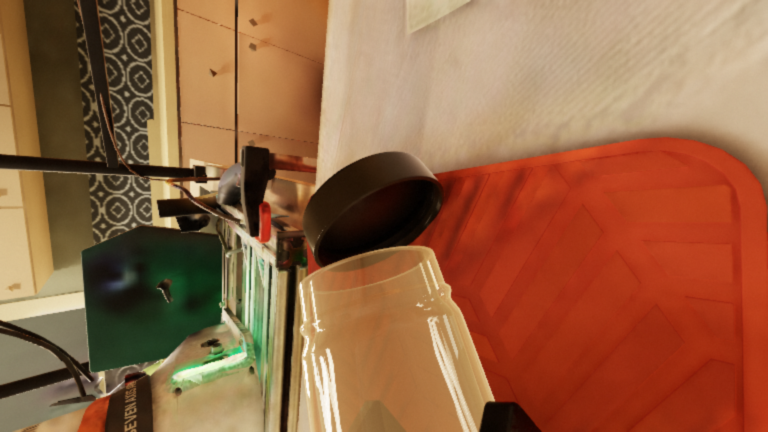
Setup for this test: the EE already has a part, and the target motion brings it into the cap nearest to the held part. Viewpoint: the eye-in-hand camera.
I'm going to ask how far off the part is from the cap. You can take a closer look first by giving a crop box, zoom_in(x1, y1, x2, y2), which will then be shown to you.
zoom_in(160, 32, 560, 432)
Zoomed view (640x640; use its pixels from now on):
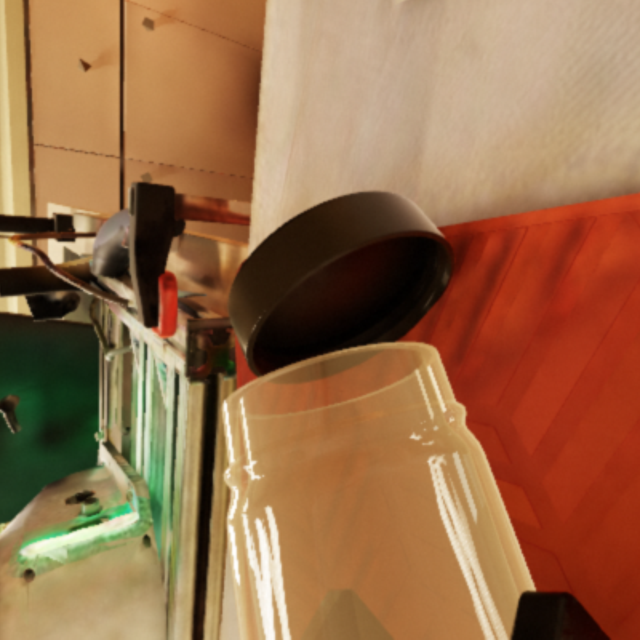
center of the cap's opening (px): (358, 318)
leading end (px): (334, 385)
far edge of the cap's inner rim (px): (374, 355)
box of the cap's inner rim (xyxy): [253, 236, 450, 382]
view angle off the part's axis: 76.7 degrees
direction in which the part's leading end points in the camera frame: [-0.26, -0.87, 0.41]
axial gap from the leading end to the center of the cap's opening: 9.3 mm
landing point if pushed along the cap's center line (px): (315, 349)
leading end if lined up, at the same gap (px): (380, 353)
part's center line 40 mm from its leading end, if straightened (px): (444, 596)
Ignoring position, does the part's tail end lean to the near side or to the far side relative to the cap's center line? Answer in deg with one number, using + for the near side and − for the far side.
-5.3
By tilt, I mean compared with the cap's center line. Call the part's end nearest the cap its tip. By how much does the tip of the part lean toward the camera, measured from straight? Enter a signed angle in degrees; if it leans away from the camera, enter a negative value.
5.3°
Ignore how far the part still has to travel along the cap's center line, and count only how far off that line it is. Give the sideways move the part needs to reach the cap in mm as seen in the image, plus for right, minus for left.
+11.4 mm
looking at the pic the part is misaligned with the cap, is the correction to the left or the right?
to the right
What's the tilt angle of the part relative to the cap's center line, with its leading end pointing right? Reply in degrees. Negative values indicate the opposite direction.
14.0
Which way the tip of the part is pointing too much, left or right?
It points too much to the right.
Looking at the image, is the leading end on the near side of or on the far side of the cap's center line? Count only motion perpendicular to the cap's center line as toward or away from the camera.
far side
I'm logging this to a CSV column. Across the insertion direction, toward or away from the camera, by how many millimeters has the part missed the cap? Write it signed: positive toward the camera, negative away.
-2.6
